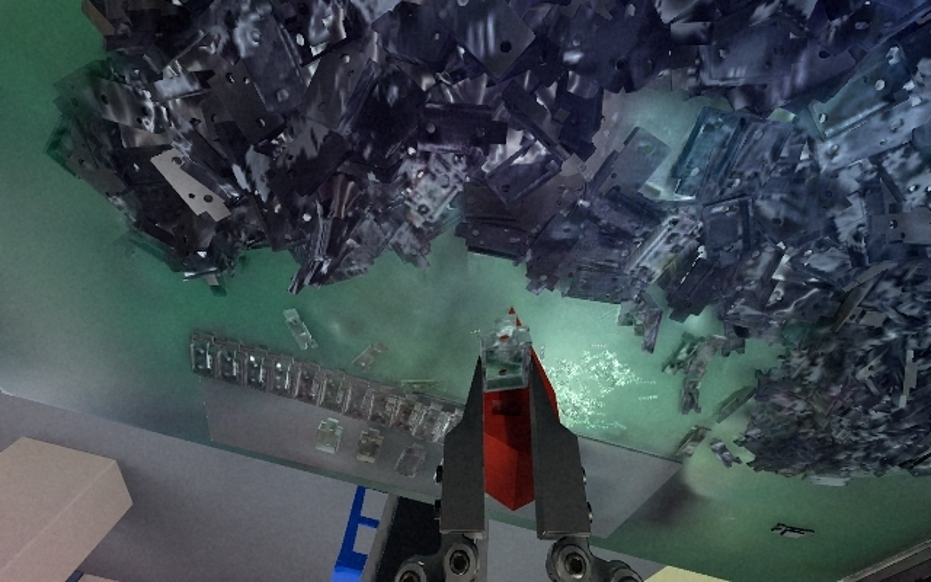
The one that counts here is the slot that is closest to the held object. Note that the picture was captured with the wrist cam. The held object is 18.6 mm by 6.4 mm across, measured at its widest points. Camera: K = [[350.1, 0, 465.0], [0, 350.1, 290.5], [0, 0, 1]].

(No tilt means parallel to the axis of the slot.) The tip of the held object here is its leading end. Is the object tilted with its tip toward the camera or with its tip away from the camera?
It's tilted 10° with its tip away from the camera.
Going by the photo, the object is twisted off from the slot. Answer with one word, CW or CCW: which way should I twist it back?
CW
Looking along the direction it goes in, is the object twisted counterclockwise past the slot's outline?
Yes.
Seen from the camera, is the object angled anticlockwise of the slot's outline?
Yes
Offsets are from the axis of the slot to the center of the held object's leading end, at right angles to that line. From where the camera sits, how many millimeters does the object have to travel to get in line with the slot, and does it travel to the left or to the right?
5.6 mm, to the right
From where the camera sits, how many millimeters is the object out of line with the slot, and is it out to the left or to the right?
5.6 mm, to the left
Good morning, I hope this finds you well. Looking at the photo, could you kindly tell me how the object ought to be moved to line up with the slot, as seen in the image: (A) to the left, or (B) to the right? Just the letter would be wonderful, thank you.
B
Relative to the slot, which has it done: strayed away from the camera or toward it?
away
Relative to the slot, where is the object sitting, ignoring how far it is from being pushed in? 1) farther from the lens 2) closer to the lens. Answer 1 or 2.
1
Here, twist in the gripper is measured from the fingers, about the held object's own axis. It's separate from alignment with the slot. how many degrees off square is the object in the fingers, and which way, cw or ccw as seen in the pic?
7° ccw
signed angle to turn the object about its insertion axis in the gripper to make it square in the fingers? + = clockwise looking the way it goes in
+7°
